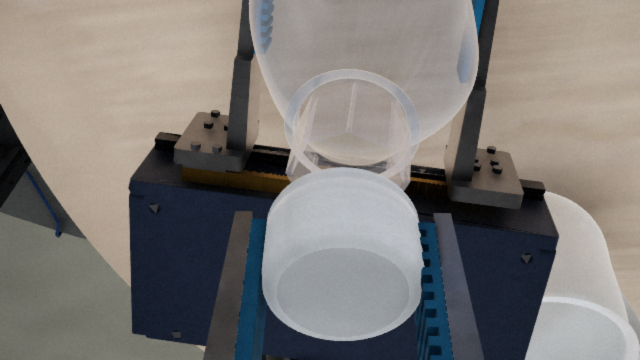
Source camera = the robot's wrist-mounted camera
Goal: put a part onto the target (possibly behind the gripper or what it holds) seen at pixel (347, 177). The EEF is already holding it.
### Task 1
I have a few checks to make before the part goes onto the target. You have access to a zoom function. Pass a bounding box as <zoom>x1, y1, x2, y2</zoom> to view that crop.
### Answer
<zoom>240, 110, 480, 350</zoom>
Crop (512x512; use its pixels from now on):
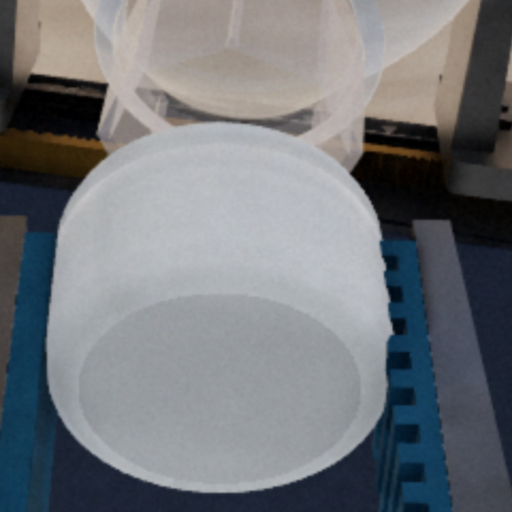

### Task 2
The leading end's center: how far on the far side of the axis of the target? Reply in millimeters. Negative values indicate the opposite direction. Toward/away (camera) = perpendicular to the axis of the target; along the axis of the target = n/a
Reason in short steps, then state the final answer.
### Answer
Leading end at [219, 234], target at [228, 144]
Gap along the axis ≈ 7.4 mm
Pushed straight on, it lands at [225, 186]
Its miss has a component of 41.8 px to the far side
Scale that way ≈ 7.14 px/mm
Offset = 41.8 / 7.14 = 5.9 mm
Answer: +5.9

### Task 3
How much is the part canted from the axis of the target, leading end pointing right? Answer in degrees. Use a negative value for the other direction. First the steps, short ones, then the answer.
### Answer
Leading end at [219, 234]
20 mm back along its center line: [219, 379]
If it were straight, that would be at [198, 381]
The difference has a component of 20.0 px right
At about 10.77 px/mm, that's 20.0 / 10.77 = 1.9 mm
Its tail end leans asin(1.9 / 20) = 5° that way, so its leading end points left
Answer: -5

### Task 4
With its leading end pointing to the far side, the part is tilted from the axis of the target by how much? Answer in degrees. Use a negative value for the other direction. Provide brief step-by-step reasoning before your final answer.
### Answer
Leading end at [219, 234]
20 mm back along its center line: [219, 379]
If it were straight, that would be at [198, 381]
The difference has a component of 3.9 px to the near side
At about 7.1 px/mm, that's 3.9 / 7.1 = 0.5 mm
Its tail end leans asin(0.5 / 20) = 1° that way, so its leading end points to the far side
Answer: +1

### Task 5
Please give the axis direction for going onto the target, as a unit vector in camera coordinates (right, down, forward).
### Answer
[0.12, -0.65, 0.75]

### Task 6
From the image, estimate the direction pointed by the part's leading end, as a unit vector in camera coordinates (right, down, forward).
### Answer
[0.02, -0.63, 0.77]

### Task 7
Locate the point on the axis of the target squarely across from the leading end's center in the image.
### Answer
[221, 191]
